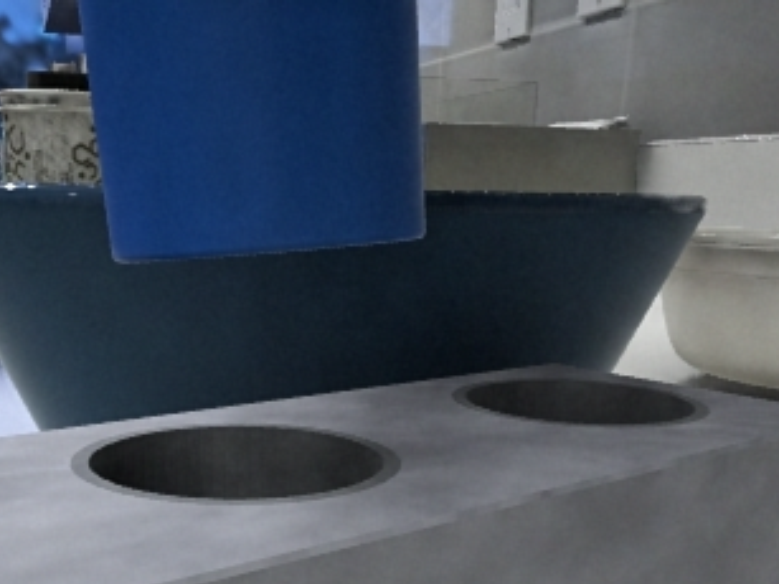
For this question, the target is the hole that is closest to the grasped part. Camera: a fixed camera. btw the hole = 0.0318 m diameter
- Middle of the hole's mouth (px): (237, 457)
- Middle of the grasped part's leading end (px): (269, 250)
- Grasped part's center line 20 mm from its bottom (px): (249, 12)
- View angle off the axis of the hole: 76°
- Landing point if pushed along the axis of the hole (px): (269, 472)
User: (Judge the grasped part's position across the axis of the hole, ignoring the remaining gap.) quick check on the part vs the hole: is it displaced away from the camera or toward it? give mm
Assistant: toward the camera, 6.0 mm
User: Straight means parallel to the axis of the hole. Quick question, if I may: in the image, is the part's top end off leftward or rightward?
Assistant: It is off 5° leftward.
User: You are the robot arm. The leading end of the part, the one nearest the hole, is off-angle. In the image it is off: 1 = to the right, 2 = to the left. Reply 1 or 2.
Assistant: 1
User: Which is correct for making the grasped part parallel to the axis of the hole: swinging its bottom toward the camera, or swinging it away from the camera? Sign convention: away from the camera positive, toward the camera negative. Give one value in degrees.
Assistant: 2
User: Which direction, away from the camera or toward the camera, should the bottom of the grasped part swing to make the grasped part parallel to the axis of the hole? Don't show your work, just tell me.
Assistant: Away
